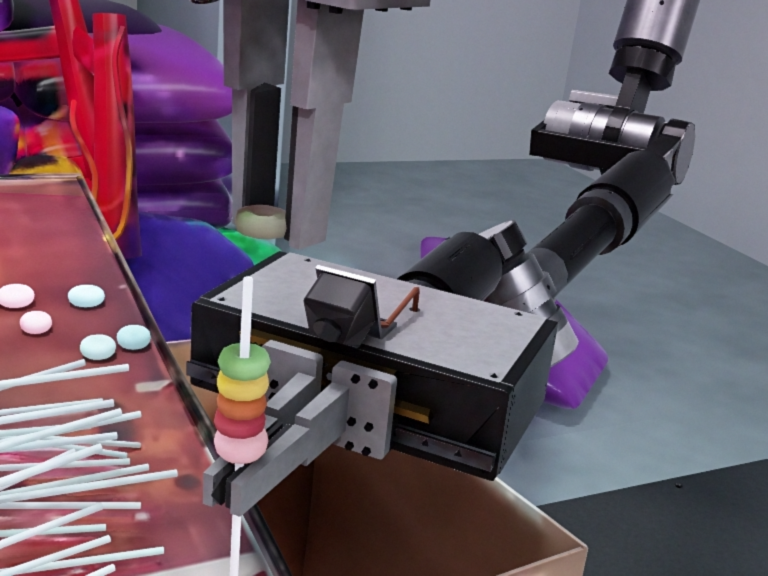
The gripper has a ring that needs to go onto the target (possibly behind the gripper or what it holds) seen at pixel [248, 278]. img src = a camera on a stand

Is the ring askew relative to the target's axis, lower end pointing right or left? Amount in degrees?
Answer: 0°
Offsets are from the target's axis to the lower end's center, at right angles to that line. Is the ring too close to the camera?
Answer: Yes.
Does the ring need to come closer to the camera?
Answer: No.
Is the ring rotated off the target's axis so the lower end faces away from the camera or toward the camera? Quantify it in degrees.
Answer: 0°
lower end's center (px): [262, 233]
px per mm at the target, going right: 3.0
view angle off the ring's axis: 70°
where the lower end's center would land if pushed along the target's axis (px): [259, 282]
